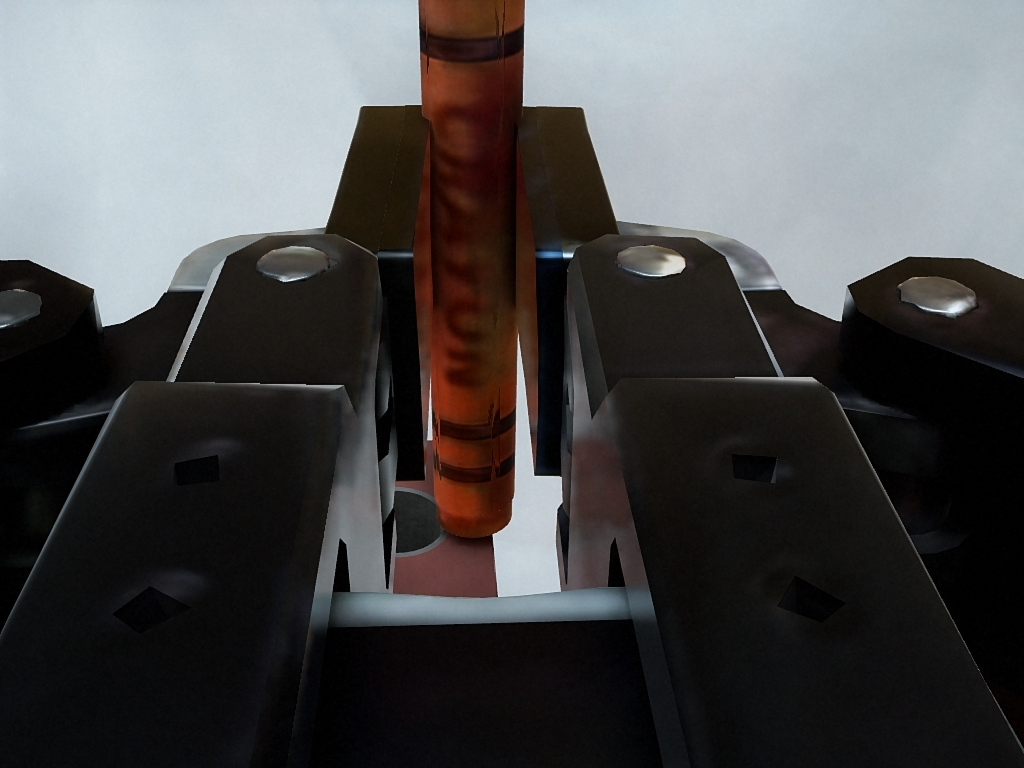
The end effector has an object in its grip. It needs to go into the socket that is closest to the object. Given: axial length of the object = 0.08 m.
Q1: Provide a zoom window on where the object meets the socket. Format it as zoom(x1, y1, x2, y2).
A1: zoom(240, 230, 690, 680)
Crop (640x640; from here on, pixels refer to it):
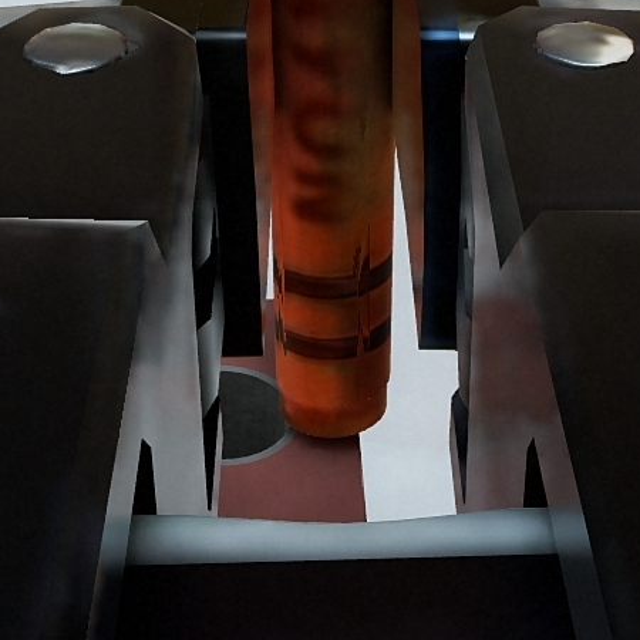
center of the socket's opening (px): (221, 413)
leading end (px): (333, 411)
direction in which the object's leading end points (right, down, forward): [-0.01, 0.81, 0.58]
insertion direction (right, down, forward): [-0.08, 0.73, 0.68]
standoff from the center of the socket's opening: 1.0 mm
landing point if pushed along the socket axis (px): (332, 418)
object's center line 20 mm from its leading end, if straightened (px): (348, 251)
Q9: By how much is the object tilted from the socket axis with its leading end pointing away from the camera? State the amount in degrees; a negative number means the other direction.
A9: -7.2
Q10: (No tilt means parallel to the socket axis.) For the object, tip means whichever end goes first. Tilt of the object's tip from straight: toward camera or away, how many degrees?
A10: Toward, 7.2°
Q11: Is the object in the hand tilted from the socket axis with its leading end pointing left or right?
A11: right
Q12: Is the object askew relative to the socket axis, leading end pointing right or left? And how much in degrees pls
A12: right, 3.9°
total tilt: 8.2°
